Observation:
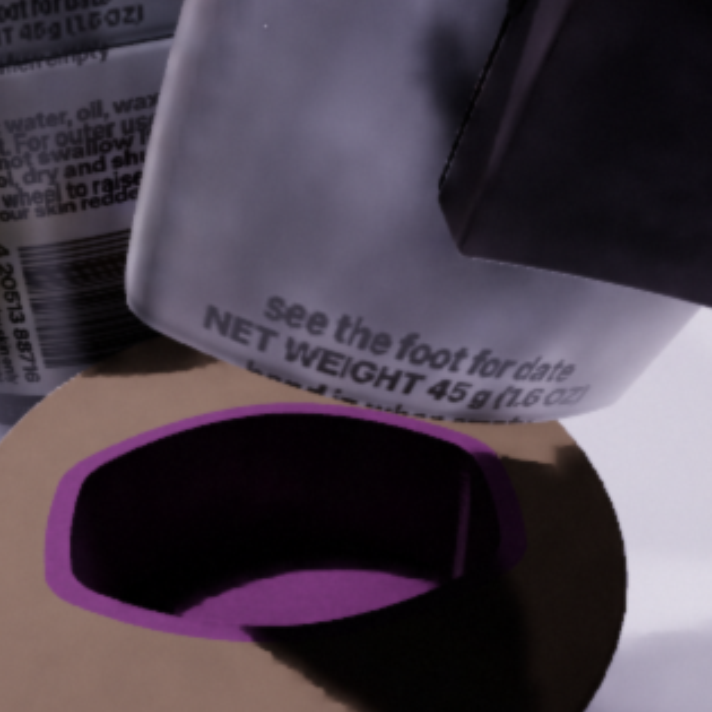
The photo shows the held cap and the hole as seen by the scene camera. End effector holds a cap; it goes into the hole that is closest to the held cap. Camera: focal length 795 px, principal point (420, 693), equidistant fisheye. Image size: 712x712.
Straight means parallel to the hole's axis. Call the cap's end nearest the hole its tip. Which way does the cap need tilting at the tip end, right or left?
Right
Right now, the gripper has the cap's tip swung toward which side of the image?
Left
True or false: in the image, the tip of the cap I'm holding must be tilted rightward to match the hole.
True
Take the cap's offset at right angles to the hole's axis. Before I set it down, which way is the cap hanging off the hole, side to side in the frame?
Right
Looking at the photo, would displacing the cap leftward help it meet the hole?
Yes
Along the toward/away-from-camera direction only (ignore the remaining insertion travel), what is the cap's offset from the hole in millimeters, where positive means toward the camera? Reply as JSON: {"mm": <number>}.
{"mm": -2}
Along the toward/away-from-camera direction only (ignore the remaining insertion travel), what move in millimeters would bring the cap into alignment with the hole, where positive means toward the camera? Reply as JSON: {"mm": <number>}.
{"mm": 2}
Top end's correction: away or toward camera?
away
